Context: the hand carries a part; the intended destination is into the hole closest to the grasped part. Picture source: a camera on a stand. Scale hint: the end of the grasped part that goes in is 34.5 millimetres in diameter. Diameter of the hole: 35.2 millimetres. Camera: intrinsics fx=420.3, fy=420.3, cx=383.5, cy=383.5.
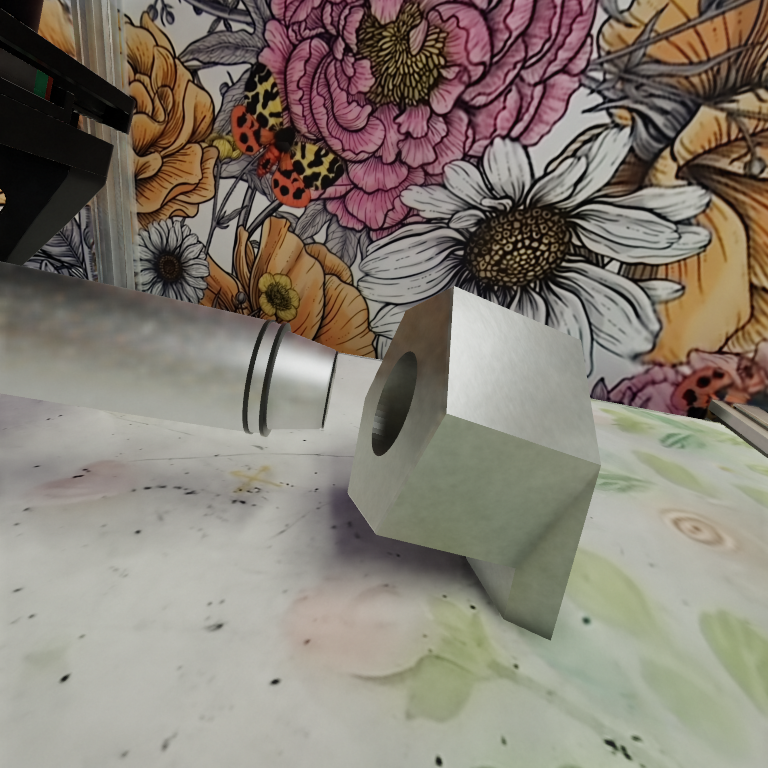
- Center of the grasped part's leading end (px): [331, 390]
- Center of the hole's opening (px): [392, 402]
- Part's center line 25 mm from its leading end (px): [248, 374]
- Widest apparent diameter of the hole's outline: 110 px
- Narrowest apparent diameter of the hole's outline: 31 px
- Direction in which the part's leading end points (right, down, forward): [0.98, 0.19, 0.10]
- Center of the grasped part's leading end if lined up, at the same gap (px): [332, 382]
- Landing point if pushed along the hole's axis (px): [393, 410]
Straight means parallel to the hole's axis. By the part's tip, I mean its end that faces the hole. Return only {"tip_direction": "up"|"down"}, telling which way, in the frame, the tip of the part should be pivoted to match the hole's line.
{"tip_direction": "down"}
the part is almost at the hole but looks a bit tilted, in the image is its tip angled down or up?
its tip is angled up.
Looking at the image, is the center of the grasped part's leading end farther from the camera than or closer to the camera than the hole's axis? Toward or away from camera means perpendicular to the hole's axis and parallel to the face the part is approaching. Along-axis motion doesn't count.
Closer
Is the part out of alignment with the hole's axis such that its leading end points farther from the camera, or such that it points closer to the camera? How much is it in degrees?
9° closer
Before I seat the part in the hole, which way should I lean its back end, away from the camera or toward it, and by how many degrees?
Toward the camera, by 9 degrees.
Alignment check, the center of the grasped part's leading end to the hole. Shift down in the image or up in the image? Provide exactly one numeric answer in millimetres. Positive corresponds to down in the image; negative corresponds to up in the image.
-2.1
